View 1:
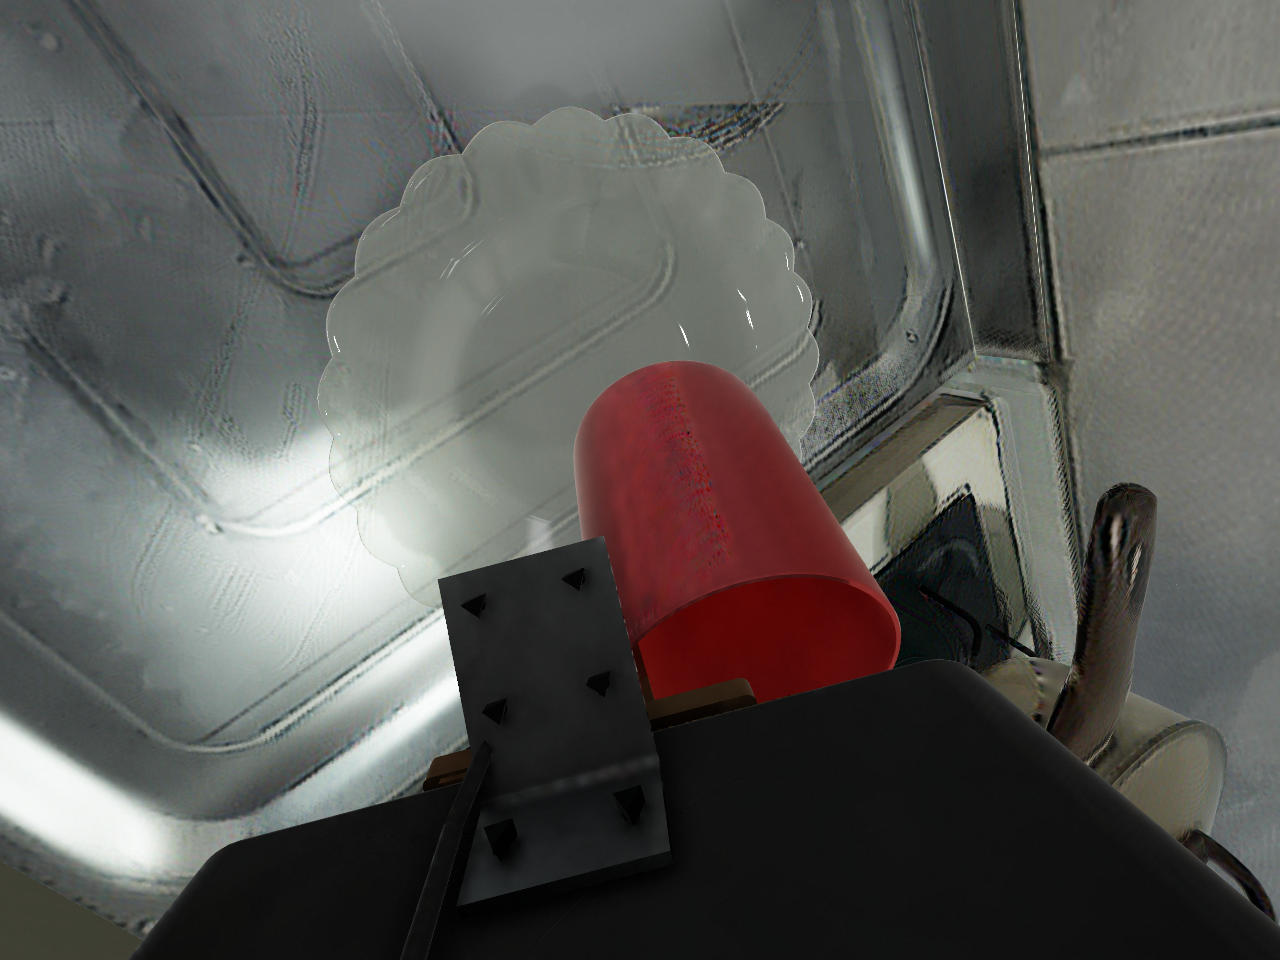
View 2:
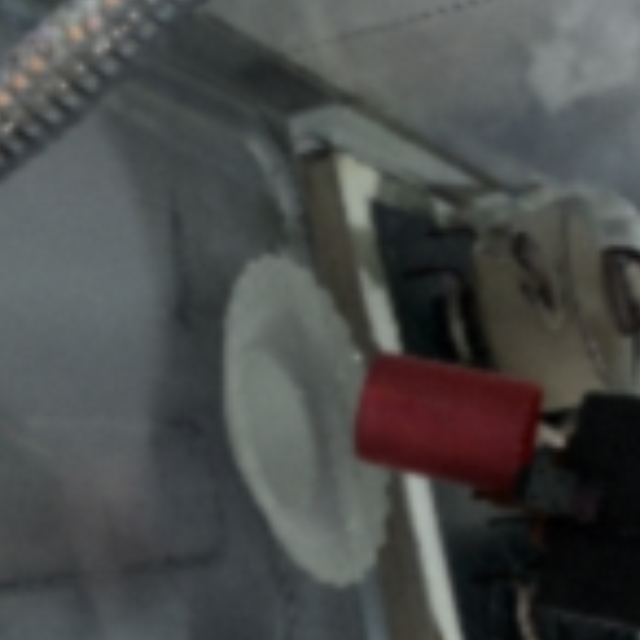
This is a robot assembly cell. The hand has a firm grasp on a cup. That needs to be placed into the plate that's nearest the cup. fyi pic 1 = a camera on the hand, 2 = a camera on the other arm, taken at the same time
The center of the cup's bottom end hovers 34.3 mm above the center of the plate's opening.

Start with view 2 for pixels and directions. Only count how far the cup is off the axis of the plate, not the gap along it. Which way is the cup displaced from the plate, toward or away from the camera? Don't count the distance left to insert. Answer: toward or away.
away

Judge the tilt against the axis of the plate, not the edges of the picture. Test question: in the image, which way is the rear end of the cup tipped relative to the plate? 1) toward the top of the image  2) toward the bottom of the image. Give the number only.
2

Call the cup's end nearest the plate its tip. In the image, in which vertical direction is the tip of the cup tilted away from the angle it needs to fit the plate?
Up

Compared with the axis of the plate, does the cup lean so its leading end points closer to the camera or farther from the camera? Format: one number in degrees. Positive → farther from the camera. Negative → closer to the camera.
-7.6

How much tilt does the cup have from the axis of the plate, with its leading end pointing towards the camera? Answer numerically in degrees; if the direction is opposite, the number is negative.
7.6

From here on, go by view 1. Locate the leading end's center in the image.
(670, 445)

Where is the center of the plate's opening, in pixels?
(613, 407)

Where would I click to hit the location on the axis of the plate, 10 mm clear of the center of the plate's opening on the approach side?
(624, 411)

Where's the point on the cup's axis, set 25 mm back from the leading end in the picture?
(685, 485)

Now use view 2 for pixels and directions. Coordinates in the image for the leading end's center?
(370, 406)

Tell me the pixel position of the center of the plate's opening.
(314, 420)

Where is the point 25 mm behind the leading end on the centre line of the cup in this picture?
(407, 413)

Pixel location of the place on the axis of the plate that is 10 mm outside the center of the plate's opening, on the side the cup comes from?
(329, 417)

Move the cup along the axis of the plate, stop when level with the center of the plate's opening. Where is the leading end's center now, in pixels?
(322, 417)

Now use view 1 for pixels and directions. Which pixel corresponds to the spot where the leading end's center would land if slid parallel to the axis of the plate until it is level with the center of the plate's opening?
(630, 427)

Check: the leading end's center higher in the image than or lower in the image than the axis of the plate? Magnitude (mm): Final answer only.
4.8 mm lower
